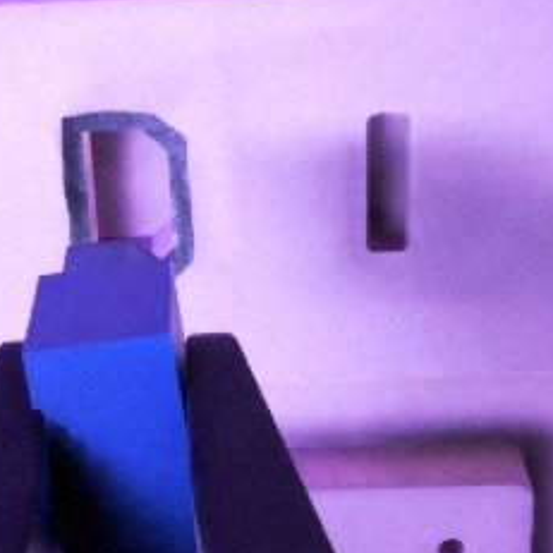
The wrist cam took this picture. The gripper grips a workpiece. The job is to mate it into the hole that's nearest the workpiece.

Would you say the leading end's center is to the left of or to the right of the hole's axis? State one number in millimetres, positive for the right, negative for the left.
0.8
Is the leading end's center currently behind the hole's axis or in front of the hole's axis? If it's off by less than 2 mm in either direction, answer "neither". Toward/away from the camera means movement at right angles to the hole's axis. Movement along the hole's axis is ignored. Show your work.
Leading end at (127, 325), hole at (129, 203)
Gap along the axis ≈ 34.3 mm
Pushed straight in, it lands at (139, 165)
Its miss has a component of 38.7 px toward the viewer
Scale that way ≈ 7.96 px/mm
Offset = 38.7 / 7.96 = 4.9 mm
=> In front
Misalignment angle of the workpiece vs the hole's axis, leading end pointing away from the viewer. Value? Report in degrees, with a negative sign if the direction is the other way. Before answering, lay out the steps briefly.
If it were straight, the workpiece would be seen about 31° from end-on
It's seen about 25° from end-on
Its tail end leans 31 - 25 = 6° toward the viewer, so its leading end points away from the viewer
=> 6
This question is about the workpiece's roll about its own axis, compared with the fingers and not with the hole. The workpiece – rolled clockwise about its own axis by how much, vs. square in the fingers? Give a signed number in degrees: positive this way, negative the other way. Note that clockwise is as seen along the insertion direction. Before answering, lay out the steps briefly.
Across its leading end, its midline runs from (82, 331) to (173, 319)
Square in the fingers, that would run from (82, 328) to (173, 323)
So it's rolled about 5° anticlockwise
=> -5
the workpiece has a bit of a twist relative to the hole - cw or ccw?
ccw
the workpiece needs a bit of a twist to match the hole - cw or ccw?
cw
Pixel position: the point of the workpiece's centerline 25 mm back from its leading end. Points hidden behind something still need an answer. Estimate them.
(117, 459)
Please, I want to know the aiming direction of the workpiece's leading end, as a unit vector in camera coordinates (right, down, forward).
[0.06, -0.36, 0.93]
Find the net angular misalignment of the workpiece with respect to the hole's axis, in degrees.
7°
